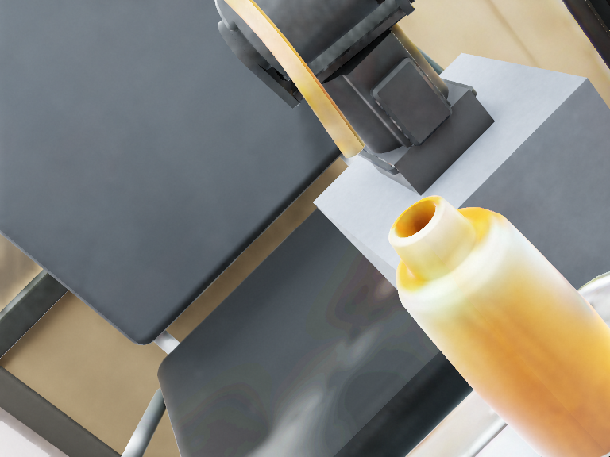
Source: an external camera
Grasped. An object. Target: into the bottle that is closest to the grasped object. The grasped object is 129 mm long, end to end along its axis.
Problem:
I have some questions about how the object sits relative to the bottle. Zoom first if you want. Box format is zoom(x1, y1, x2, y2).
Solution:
zoom(230, 80, 460, 310)
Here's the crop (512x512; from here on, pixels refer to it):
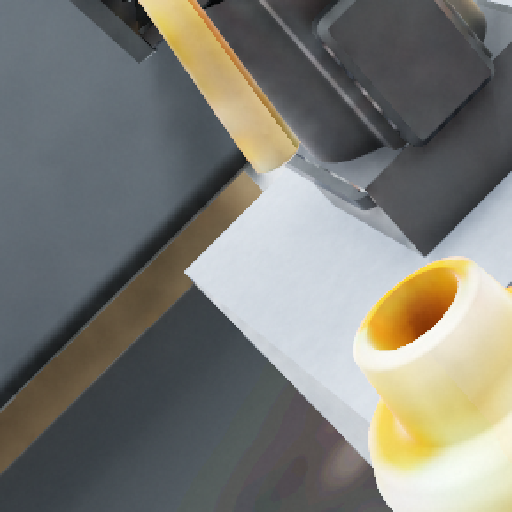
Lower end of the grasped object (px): [282, 161]
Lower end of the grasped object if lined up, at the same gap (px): [285, 169]
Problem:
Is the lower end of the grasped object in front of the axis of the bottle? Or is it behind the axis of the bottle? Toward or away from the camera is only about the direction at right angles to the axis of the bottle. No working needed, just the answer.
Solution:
Behind
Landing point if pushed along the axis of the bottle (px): [408, 300]
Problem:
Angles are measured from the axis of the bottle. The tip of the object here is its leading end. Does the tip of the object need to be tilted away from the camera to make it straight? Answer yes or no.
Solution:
yes
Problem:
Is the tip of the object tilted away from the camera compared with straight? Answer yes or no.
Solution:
no
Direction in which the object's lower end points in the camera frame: [0.65, 0.71, 0.26]
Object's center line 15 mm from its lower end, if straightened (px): [208, 79]
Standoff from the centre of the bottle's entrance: 27.2 mm
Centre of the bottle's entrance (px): [412, 309]
